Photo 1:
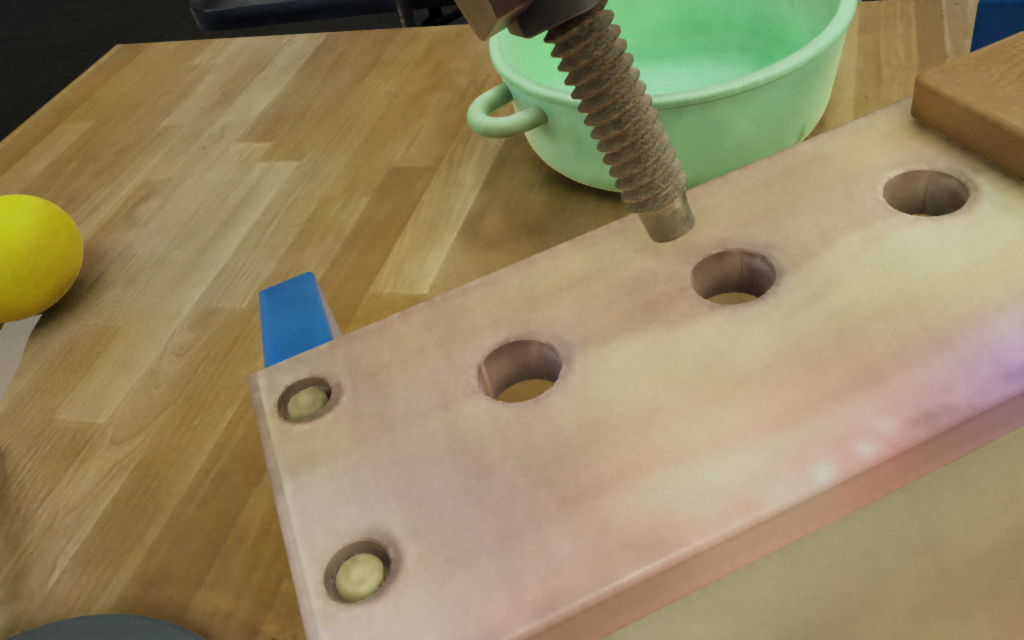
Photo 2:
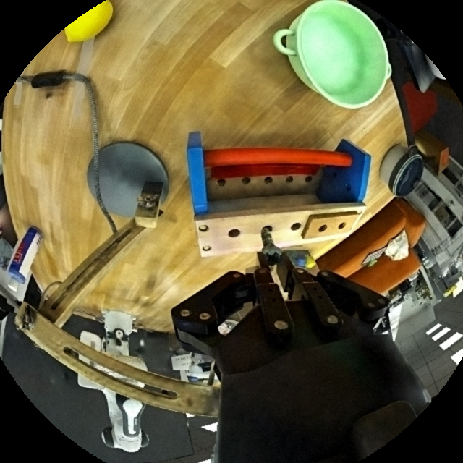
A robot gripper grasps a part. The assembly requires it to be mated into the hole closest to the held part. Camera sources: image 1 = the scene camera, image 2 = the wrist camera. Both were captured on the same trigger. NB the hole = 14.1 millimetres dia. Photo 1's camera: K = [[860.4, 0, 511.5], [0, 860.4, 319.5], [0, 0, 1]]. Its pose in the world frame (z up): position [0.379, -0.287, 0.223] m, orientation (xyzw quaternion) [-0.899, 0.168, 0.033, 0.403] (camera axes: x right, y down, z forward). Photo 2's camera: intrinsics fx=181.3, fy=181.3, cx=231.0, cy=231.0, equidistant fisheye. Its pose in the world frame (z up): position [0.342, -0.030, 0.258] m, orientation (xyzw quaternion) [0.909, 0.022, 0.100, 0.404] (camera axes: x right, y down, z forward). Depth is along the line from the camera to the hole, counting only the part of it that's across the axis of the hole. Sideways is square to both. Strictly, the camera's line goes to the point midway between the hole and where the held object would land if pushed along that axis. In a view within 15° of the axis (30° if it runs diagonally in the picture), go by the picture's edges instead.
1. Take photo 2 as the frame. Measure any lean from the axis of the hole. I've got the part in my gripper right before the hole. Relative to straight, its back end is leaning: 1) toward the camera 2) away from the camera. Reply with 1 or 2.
1

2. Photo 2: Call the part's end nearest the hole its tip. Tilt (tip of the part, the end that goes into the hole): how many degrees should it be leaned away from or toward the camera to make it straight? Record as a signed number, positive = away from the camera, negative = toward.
-21°

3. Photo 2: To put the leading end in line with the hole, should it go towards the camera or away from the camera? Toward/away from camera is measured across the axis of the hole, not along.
away

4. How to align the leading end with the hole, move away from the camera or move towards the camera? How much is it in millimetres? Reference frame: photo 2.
away, 9.7 mm

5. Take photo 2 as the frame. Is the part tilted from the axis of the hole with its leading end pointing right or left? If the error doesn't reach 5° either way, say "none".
none

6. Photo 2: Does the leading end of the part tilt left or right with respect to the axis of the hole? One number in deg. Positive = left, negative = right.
-3

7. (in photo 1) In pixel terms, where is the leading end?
[674, 230]

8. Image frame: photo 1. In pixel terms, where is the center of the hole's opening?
[731, 275]

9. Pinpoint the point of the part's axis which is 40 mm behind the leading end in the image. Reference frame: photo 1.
[573, 17]

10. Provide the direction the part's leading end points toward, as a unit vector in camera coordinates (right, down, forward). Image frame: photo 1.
[0.47, 0.77, 0.43]

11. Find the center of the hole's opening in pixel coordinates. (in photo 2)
[266, 229]

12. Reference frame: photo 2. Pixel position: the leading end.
[265, 230]

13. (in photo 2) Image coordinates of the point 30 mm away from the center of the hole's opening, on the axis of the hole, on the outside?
[274, 249]

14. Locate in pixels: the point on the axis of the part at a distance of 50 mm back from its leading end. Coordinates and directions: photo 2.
[271, 257]

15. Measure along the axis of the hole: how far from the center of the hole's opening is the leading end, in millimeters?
7.8 mm

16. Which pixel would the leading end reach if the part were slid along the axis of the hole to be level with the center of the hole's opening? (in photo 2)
[263, 225]

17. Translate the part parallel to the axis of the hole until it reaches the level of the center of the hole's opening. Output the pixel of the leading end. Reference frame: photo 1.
[677, 264]

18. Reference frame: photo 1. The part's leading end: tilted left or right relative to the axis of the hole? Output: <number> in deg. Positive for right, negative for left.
18

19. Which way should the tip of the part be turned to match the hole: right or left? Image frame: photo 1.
Left
